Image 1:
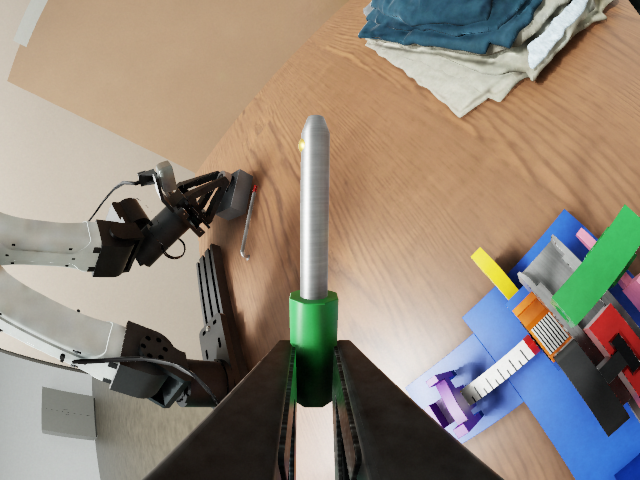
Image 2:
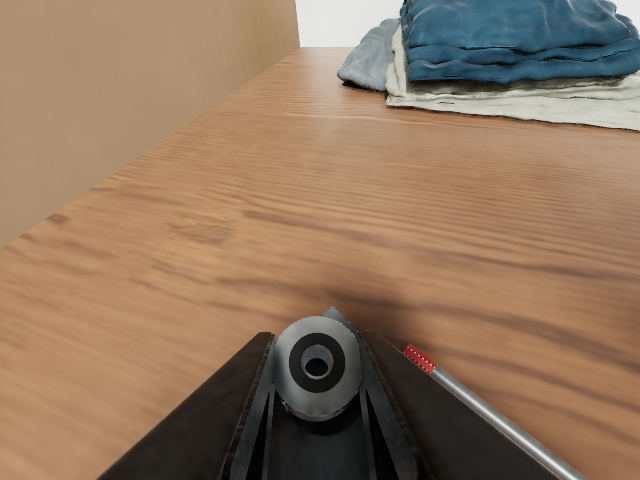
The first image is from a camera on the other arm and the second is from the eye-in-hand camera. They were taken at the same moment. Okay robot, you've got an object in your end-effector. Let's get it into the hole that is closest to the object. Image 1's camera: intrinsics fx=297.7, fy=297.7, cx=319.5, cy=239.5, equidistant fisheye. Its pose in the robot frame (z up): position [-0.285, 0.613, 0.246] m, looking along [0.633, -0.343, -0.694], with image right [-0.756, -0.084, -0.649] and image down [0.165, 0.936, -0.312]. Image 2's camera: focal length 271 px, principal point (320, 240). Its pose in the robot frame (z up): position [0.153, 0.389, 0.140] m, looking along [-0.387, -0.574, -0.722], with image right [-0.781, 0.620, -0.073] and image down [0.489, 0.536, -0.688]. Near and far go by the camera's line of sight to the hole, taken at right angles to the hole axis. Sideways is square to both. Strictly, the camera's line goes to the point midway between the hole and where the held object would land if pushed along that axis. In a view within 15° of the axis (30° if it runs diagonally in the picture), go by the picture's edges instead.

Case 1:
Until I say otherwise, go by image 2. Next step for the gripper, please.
Tilt the object's rear end 4° left and 6° farther from the camera, pivoting on its leading end. Move the object 1.6 mm right and 2.8 mm closer to the camera. Then push it straight in.
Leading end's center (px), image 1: (226, 180)
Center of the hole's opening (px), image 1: (229, 183)
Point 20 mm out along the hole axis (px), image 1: (220, 179)
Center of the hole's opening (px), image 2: (323, 384)
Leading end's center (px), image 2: (316, 371)
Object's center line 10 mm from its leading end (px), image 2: (316, 364)
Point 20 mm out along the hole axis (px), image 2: (319, 364)
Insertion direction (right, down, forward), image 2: [0.07, 0.69, 0.72]
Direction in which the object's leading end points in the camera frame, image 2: [-0.03, 0.62, 0.78]
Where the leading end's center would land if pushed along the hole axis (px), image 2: (317, 377)
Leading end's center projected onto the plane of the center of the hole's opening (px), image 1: (229, 182)

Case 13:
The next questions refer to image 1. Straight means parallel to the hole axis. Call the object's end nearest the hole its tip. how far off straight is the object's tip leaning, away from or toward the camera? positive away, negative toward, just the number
+5°

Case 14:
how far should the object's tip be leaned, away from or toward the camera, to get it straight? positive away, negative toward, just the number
-5°
